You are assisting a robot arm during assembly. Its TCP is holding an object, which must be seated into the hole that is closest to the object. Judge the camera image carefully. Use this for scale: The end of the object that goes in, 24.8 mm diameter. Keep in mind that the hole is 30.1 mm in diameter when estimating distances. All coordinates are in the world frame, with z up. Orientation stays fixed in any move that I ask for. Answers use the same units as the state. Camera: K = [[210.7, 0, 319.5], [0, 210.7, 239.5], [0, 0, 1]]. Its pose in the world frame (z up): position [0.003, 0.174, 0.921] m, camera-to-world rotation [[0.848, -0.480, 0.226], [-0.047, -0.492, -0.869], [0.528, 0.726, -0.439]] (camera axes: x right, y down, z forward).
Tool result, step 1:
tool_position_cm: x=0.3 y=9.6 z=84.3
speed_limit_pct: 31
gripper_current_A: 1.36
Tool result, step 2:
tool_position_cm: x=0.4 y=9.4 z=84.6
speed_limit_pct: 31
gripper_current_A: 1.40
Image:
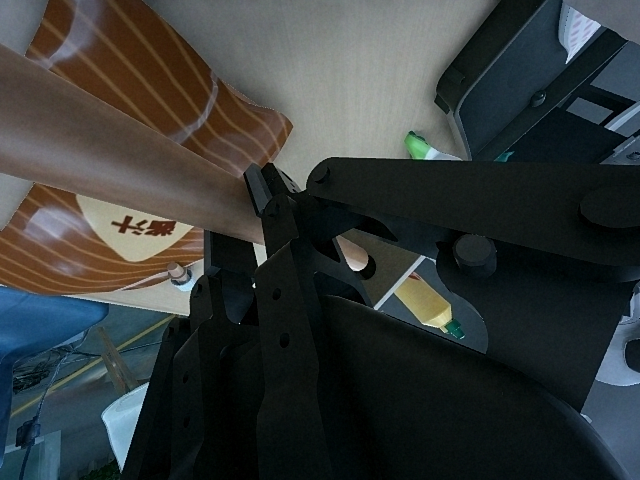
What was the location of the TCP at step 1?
x=0.3 y=9.6 z=84.3
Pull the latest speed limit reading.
31%
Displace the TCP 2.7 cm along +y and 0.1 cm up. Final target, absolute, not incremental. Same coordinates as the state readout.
x=0.4 y=12.1 z=84.7
